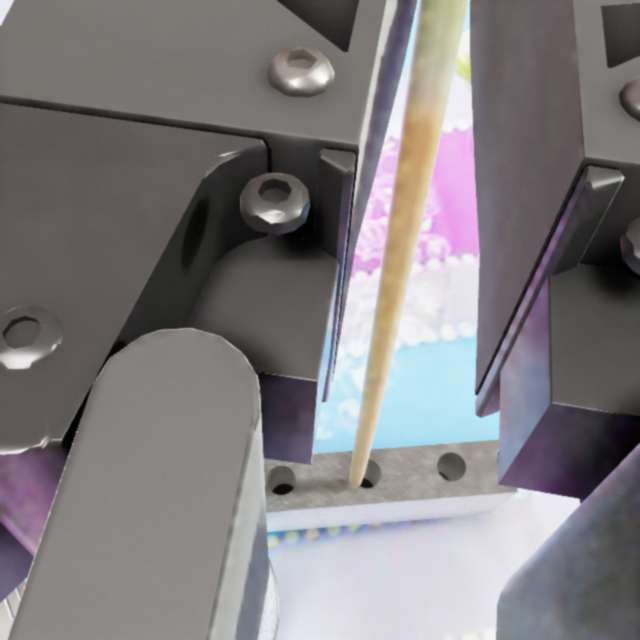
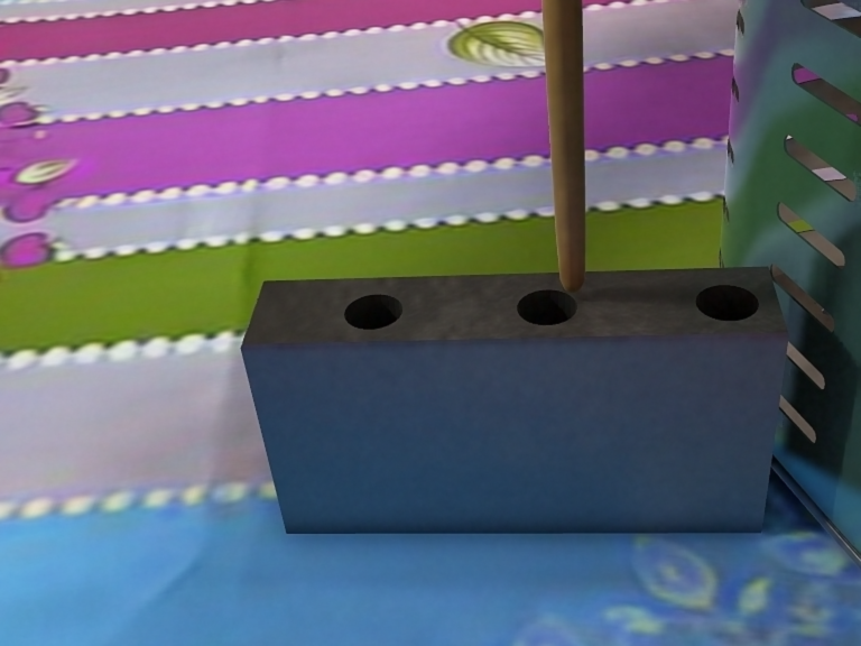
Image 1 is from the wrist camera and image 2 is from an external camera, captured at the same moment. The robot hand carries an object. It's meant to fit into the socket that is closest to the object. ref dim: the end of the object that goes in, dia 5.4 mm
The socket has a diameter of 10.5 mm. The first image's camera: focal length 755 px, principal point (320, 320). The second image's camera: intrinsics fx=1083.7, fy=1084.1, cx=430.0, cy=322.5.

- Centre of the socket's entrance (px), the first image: (366, 473)
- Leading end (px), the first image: (355, 482)
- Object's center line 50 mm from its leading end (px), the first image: (364, 428)
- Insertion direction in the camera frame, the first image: [-0.01, 0.40, 0.92]
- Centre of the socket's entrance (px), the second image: (546, 307)
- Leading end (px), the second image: (573, 288)
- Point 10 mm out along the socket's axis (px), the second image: (545, 260)
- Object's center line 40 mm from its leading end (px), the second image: (567, 94)
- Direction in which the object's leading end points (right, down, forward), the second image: [0.11, 0.71, 0.69]
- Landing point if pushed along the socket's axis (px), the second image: (573, 295)
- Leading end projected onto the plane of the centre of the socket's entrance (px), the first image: (354, 483)

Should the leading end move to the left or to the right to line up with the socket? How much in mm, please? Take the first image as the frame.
Right, 4.4 mm

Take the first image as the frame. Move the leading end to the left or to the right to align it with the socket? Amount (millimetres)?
Right, 4.4 mm

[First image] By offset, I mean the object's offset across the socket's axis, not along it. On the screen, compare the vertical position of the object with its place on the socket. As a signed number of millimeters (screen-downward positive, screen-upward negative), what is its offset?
+3.7 mm

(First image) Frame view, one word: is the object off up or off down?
down

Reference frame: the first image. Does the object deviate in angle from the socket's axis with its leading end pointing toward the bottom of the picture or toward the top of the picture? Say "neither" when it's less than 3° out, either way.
Down

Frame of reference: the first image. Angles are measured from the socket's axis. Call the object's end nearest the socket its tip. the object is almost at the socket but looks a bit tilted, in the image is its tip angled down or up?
its tip is angled down.

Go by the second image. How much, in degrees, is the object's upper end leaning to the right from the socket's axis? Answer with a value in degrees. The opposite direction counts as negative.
-1
